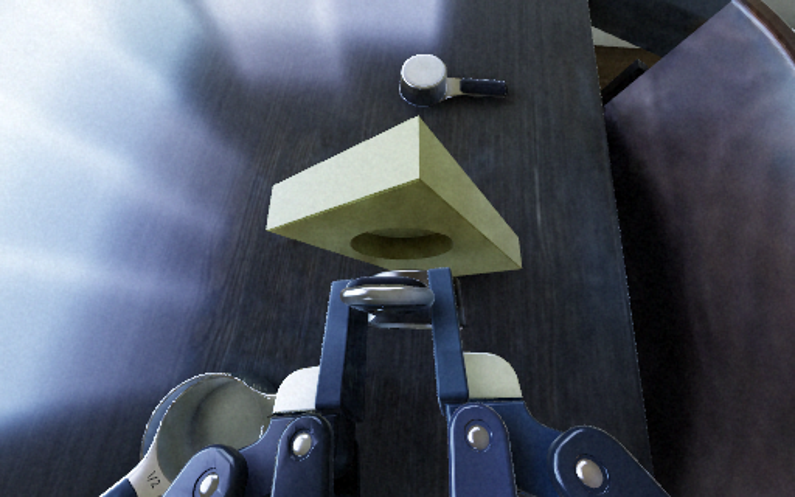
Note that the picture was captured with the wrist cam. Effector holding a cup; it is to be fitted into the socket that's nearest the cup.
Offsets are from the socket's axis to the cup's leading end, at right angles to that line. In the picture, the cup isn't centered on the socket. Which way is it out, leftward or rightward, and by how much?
Rightward, 5.7 mm
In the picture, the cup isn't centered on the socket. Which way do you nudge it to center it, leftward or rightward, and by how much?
Leftward, 5.7 mm
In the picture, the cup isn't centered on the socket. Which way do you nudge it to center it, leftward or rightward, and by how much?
Leftward, 5.7 mm
